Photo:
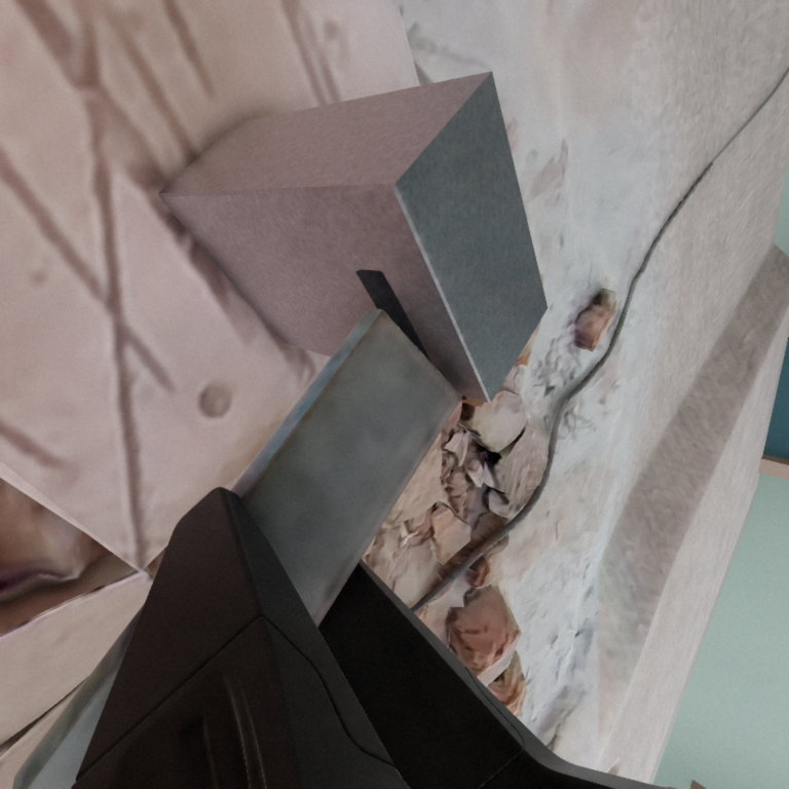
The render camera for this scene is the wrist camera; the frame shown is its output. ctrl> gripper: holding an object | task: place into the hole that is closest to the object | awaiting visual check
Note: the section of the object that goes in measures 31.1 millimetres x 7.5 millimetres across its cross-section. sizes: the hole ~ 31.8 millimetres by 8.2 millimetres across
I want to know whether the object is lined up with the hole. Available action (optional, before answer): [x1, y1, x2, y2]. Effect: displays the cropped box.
[150, 190, 630, 670]
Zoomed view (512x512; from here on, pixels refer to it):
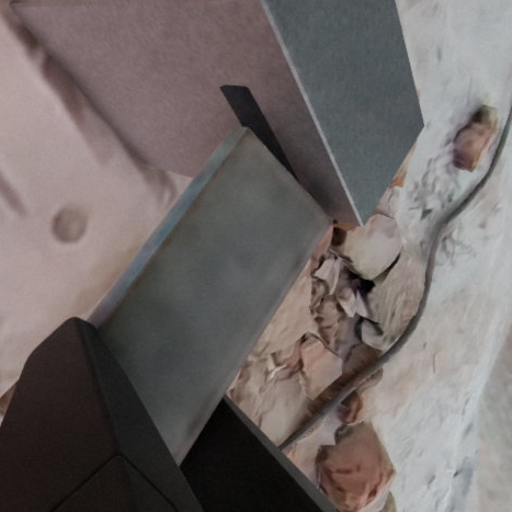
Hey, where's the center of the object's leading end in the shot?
(285, 174)
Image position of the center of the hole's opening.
(266, 144)
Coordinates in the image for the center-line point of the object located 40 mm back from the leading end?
(170, 343)
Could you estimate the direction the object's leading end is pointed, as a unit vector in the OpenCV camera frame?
[0.55, -0.81, 0.20]
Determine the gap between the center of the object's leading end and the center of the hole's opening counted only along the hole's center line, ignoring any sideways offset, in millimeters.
2.8 mm
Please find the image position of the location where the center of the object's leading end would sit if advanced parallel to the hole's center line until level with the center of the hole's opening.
(292, 164)
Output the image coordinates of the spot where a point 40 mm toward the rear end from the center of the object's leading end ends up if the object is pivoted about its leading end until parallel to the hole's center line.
(168, 343)
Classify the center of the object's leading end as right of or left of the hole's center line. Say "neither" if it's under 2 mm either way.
right
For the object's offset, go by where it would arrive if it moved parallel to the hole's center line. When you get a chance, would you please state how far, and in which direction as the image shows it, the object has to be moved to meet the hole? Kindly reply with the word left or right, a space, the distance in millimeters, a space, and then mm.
left 6.8 mm
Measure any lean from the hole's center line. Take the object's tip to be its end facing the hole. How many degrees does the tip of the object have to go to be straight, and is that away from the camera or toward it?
8.5°, away from the camera
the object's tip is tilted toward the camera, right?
yes
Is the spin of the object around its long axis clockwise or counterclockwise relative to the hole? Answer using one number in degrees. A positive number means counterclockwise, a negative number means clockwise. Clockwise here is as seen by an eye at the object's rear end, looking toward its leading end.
11.4
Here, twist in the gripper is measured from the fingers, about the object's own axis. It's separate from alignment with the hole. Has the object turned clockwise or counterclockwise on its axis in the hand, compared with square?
counterclockwise
